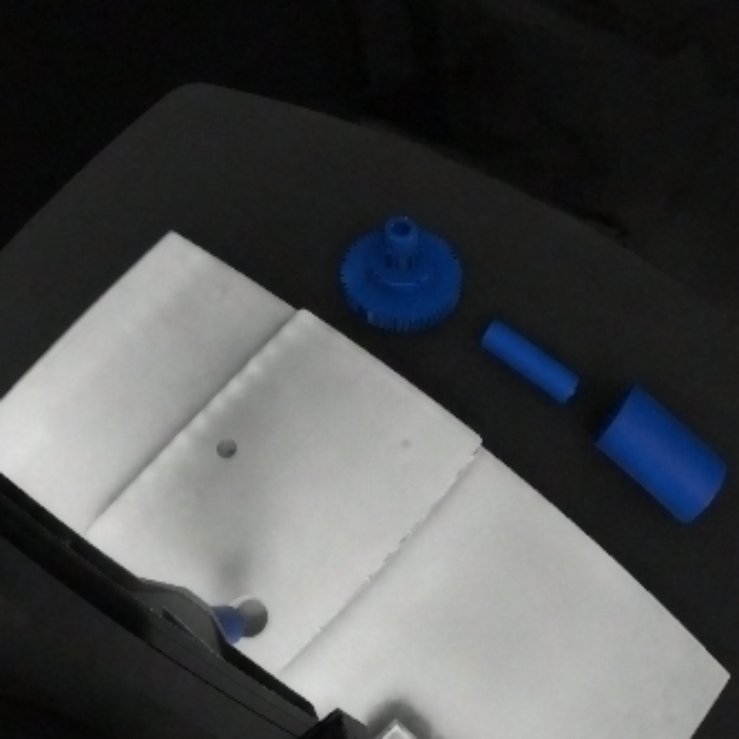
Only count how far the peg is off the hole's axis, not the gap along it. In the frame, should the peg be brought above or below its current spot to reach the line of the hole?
Above
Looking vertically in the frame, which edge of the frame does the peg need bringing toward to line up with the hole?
The top edge
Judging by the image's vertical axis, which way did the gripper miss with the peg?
Down
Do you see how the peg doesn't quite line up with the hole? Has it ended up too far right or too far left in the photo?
It's ended up too far left.
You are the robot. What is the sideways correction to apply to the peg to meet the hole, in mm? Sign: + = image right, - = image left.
+3.7 mm
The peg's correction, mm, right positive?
3.7 mm
